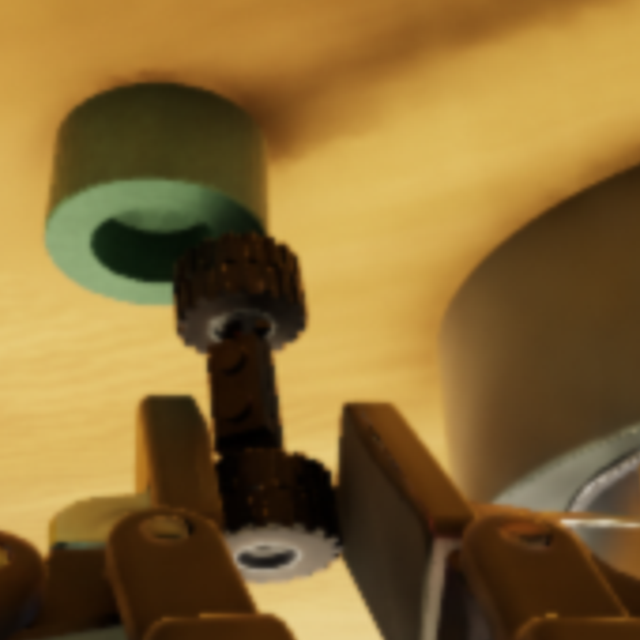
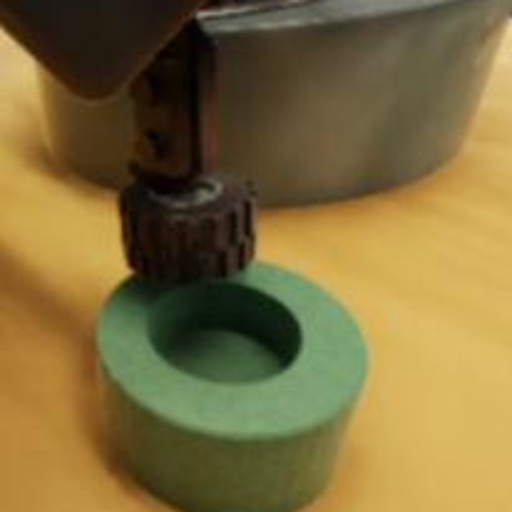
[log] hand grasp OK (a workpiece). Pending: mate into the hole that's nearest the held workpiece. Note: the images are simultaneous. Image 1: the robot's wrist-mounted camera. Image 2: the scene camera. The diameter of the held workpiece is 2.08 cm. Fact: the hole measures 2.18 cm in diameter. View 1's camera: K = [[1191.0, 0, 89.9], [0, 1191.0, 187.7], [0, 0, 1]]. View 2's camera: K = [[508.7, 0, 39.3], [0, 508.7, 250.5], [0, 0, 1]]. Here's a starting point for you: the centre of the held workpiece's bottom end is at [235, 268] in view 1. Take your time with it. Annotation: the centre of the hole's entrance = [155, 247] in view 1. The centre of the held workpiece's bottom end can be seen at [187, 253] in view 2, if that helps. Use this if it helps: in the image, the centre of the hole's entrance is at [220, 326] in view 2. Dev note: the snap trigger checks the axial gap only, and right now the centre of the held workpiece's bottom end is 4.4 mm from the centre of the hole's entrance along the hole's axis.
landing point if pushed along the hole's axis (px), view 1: [235, 246]
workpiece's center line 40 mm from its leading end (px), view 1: [260, 498]
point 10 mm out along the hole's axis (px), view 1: [152, 298]
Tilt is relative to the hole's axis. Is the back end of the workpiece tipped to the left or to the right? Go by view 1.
right
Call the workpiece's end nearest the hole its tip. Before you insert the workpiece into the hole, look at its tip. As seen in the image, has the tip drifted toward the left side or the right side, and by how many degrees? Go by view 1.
The left side, 5 degrees
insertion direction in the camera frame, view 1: [0.08, -0.79, 0.60]
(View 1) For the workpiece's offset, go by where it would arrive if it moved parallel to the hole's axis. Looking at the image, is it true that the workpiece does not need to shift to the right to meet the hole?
Yes
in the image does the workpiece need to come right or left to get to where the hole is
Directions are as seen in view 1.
left
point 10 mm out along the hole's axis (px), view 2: [225, 272]
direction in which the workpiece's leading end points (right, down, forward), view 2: [0.18, 0.86, 0.48]
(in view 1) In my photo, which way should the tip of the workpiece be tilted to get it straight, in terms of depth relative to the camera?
Toward the camera
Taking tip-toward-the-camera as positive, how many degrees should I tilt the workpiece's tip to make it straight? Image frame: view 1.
2 degrees
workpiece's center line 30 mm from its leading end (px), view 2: [178, 65]
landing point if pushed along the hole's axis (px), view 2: [186, 274]
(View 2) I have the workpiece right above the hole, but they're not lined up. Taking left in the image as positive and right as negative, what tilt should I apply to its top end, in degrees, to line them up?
-4°
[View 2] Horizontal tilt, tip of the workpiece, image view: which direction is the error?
Right
